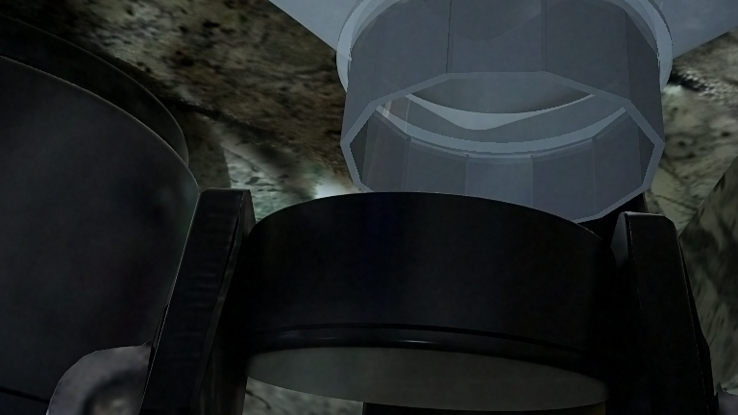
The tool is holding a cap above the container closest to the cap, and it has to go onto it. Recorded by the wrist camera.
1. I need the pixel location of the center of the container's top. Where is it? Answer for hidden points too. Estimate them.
[497, 166]
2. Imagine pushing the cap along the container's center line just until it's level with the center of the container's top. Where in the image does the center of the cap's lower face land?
[434, 171]
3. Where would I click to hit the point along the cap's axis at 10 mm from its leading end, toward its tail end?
[425, 323]
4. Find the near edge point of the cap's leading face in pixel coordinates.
[423, 189]
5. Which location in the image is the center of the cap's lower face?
[429, 258]
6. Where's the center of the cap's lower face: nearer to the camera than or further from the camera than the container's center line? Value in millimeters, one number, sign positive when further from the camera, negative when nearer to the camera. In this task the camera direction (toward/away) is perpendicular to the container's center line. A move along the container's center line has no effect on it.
2.5
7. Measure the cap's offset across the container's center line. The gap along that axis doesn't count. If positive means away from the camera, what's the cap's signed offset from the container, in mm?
+2.5 mm
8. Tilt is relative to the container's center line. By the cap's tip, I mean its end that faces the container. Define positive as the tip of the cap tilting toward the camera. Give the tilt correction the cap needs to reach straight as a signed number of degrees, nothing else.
-6.1
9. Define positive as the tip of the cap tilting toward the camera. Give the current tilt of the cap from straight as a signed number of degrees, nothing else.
6.1
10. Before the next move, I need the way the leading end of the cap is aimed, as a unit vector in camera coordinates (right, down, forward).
[0.08, -0.93, 0.35]
